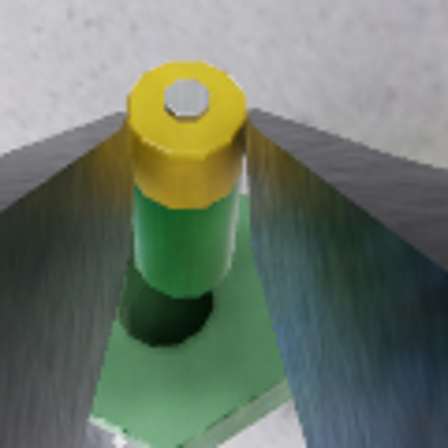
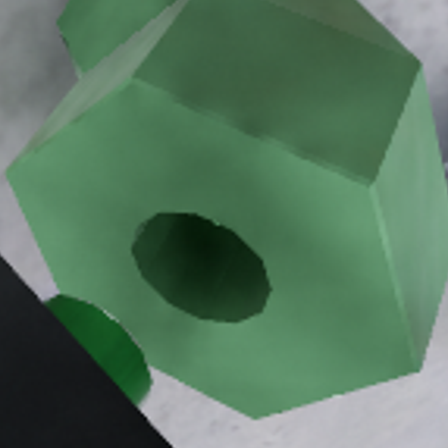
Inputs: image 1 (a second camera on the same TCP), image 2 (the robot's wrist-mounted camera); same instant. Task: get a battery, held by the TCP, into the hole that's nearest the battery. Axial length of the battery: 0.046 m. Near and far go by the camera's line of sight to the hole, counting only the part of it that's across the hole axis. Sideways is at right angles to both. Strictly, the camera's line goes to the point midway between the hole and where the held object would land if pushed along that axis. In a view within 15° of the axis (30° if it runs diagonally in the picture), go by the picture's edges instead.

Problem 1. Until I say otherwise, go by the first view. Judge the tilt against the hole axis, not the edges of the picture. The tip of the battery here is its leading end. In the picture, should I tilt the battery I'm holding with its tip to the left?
No

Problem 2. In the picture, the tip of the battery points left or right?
left

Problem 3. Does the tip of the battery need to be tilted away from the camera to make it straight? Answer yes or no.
yes

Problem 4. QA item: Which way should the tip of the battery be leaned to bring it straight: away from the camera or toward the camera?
The tip should be leaned 5.5° away from the camera.
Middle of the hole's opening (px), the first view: (163, 297)
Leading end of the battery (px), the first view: (183, 257)
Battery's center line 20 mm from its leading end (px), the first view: (185, 198)
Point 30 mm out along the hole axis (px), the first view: (139, 245)
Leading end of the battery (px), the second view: (100, 343)
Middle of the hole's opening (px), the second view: (199, 269)
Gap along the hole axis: 18 mm
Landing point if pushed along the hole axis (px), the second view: (160, 241)
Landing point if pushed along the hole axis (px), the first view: (194, 288)
